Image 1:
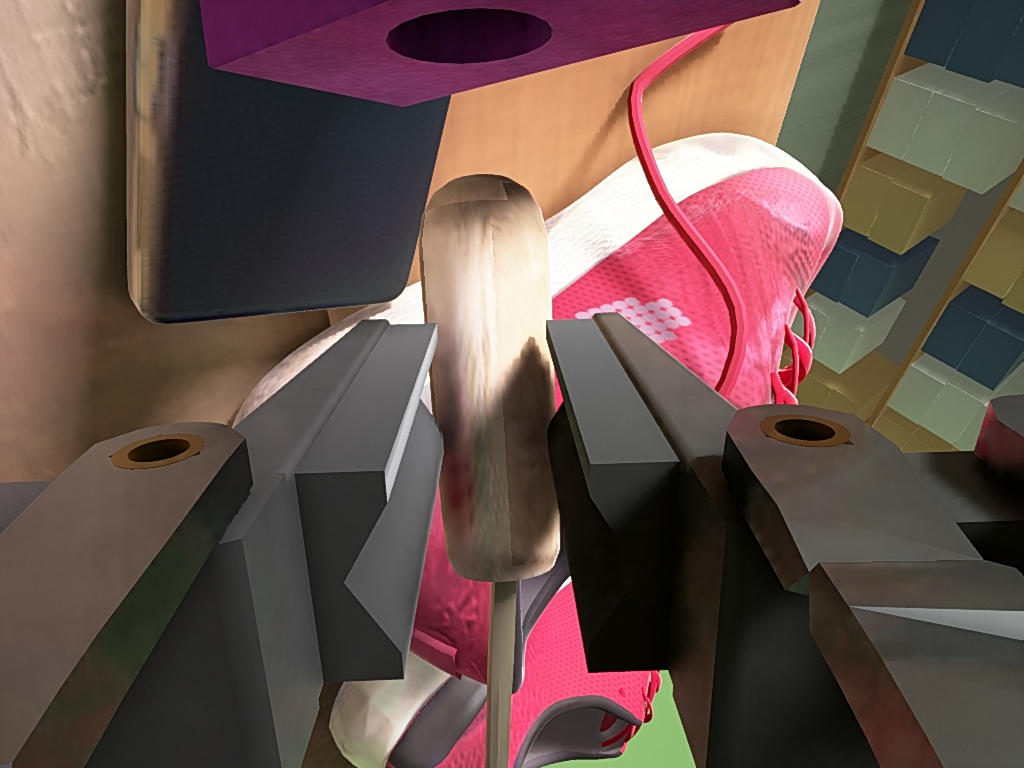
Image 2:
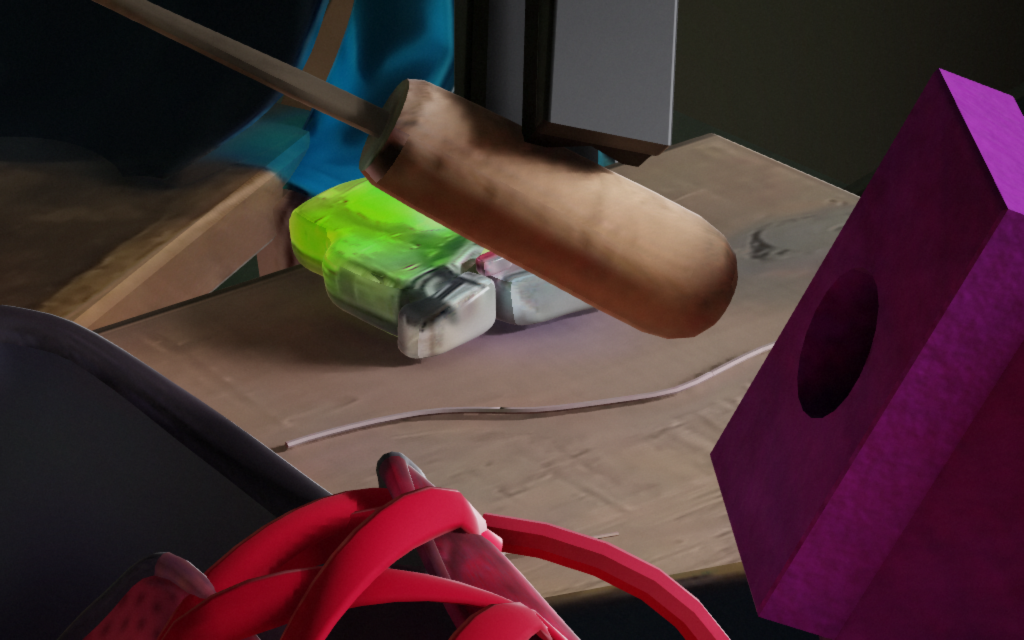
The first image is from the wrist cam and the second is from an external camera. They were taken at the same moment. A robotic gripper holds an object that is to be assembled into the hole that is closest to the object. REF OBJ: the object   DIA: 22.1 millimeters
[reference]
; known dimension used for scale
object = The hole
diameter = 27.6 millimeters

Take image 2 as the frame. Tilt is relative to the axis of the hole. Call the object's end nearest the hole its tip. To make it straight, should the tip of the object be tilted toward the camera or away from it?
The tip should be tilted 4.1° away from the camera.

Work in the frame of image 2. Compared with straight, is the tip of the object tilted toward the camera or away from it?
The tip is tilted 4.1° toward the camera.

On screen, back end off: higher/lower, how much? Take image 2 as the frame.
Higher, 7.9°

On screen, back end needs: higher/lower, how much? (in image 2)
Lower, 7.9°

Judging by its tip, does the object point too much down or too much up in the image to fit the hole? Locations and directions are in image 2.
down
